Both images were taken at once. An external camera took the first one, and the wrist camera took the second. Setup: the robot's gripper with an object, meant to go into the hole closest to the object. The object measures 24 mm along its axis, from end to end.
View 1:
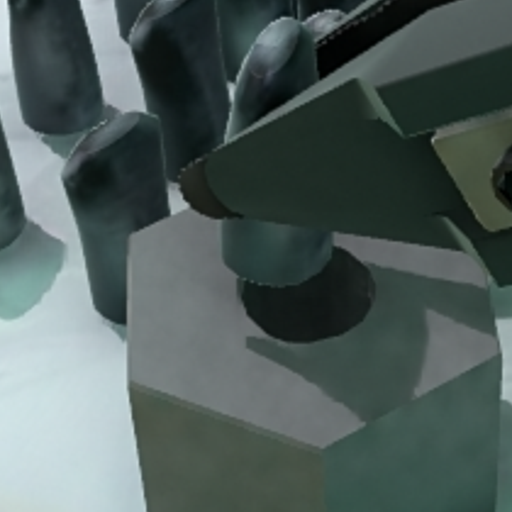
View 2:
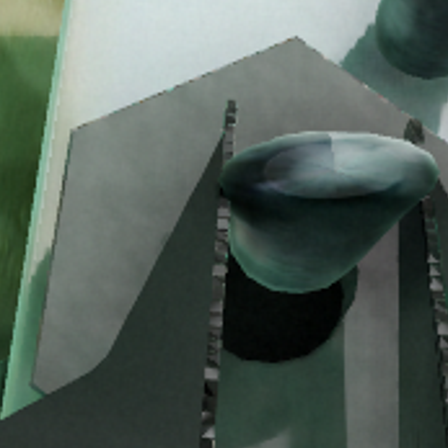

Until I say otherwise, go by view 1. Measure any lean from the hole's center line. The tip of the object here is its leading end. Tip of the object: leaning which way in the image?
Left
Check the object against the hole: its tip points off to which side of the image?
Left
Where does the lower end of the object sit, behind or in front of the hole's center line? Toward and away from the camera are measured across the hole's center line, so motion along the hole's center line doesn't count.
behind
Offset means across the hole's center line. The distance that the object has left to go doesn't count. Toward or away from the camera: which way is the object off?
Away from the camera
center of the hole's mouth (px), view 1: x=308, y=291
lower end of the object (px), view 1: x=276, y=250
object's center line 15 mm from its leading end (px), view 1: x=275, y=130
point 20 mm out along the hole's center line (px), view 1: x=299, y=135
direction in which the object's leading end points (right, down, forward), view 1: [-0.01, 0.75, 0.66]
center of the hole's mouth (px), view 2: x=270, y=276
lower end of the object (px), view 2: x=295, y=222
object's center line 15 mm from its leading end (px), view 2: x=316, y=194
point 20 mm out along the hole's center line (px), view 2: x=281, y=238
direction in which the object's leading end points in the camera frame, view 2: [-0.10, 0.33, 0.94]
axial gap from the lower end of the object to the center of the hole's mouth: 3 mm
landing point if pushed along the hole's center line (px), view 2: x=293, y=228
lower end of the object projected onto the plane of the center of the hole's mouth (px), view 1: x=277, y=270
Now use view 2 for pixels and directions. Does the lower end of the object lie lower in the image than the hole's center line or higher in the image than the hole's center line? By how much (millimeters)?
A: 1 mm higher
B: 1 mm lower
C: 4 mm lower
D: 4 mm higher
D
